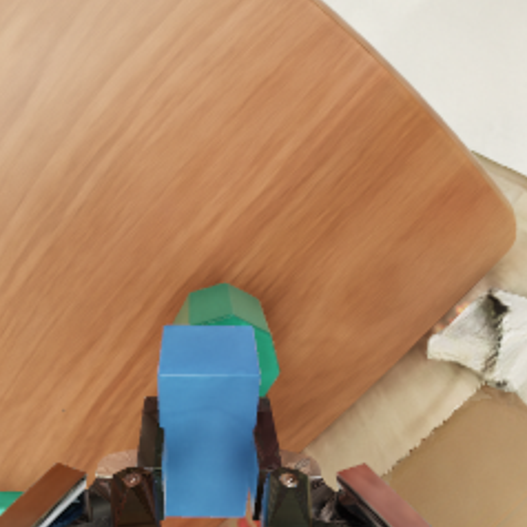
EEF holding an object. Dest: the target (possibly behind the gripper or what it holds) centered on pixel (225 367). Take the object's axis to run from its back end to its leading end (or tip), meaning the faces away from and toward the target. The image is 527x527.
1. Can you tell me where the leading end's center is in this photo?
(206, 398)
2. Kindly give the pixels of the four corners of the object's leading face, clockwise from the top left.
(163, 323), (253, 325), (241, 461), (166, 460)
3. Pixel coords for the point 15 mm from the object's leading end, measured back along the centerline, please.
(206, 425)
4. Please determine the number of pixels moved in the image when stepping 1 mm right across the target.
2.8
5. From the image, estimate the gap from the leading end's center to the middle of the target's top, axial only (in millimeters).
6 mm
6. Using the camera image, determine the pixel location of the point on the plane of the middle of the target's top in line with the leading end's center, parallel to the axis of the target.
(205, 390)
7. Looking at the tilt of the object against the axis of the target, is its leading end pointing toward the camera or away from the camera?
toward
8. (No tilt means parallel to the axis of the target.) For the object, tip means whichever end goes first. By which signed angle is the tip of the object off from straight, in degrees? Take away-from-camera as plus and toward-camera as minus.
-8°
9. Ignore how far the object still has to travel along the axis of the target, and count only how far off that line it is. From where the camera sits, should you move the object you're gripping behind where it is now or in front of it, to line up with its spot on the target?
In front
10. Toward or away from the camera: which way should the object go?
Toward the camera
